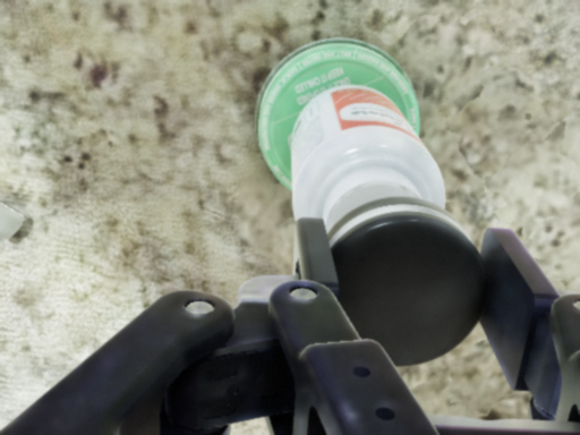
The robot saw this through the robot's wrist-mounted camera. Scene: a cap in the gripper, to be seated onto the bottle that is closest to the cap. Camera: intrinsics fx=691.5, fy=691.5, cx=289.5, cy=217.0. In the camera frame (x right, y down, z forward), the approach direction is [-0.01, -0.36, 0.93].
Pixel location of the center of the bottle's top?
(378, 231)
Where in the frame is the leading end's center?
(394, 269)
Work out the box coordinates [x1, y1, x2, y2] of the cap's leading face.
[315, 195, 474, 337]
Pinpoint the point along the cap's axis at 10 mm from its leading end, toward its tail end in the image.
(400, 288)
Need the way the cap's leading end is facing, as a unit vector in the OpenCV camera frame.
[-0.01, -0.38, 0.92]
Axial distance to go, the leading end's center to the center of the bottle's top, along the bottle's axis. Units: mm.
32.9 mm
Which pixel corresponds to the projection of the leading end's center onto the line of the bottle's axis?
(394, 280)
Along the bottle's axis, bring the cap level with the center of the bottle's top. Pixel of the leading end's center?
(377, 221)
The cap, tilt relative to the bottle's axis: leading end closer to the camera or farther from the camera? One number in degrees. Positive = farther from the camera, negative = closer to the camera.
-1
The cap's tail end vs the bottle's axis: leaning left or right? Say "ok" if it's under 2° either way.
ok
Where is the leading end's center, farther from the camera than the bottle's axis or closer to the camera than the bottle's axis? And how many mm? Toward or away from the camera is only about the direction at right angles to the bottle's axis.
Closer, 3.0 mm
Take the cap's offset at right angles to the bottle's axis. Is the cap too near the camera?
Yes
